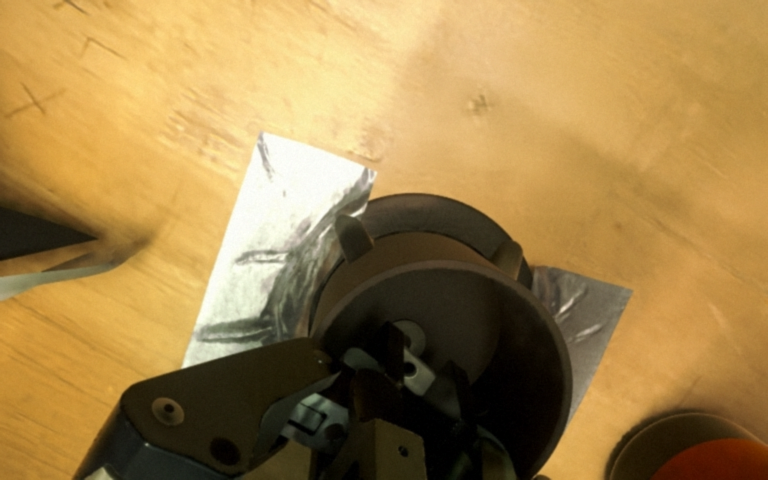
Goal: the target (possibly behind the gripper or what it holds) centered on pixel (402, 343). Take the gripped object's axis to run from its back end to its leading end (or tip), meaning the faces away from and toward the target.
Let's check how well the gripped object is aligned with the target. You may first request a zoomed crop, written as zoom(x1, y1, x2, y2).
zoom(340, 270, 470, 400)
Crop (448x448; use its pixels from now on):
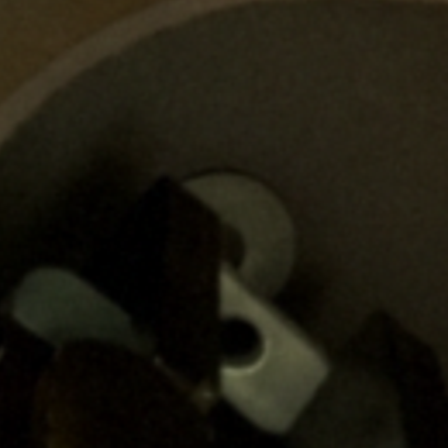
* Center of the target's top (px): [215, 251]
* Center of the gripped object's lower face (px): [232, 331]
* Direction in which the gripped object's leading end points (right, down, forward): [-0.05, -0.18, 0.98]
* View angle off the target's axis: 22°
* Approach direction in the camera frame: [-0.05, -0.18, 0.98]
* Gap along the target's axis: 28.8 mm
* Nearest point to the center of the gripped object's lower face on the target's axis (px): [239, 358]
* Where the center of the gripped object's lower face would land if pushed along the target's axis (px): [209, 228]
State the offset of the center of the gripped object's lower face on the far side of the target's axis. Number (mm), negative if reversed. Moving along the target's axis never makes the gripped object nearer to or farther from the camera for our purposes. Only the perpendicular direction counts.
-3.0
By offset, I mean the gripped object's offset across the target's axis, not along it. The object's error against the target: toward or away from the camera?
Toward
